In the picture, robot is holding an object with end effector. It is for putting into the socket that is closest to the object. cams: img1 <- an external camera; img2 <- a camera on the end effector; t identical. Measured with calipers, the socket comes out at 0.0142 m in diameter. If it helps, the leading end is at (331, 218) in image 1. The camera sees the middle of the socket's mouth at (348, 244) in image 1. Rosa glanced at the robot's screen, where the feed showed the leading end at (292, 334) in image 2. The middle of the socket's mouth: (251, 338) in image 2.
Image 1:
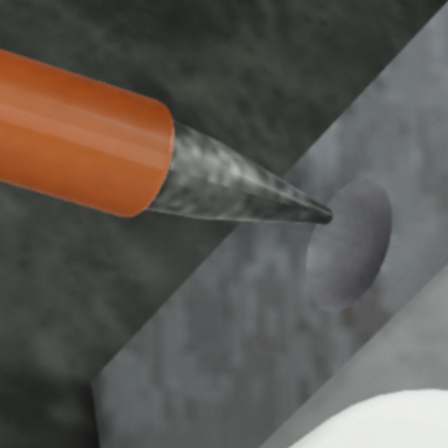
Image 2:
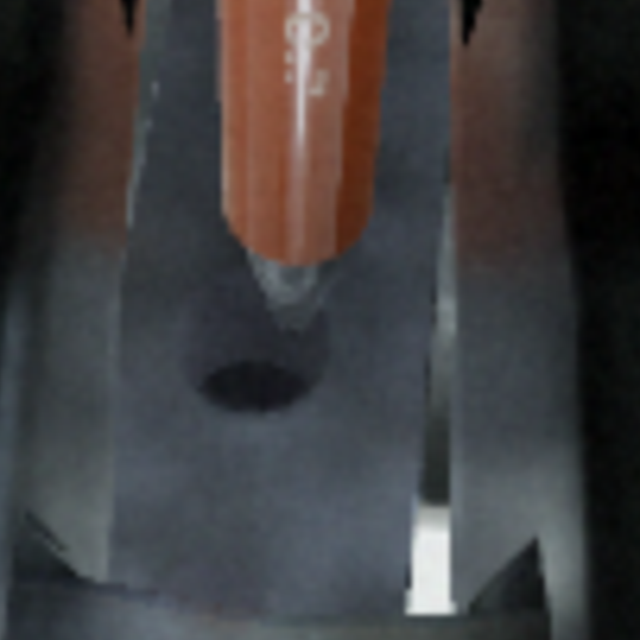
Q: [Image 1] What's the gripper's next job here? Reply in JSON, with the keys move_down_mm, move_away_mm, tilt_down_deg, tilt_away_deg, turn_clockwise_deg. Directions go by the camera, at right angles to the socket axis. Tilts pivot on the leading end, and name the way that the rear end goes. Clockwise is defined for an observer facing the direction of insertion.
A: {"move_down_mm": 1.9, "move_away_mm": -3.1, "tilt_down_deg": -3, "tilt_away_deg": -2, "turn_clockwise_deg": 0}
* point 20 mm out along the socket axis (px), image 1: (187, 185)
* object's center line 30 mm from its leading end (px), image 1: (76, 139)
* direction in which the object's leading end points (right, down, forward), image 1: [0.82, 0.27, 0.51]
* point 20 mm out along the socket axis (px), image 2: (249, 236)
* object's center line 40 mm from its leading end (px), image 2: (301, 77)
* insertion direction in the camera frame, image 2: [0.09, 0.56, 0.82]
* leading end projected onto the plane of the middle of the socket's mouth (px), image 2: (292, 339)
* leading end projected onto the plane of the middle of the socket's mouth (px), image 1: (339, 221)

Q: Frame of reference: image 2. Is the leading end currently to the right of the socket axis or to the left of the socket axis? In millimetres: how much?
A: right, 3.7 mm
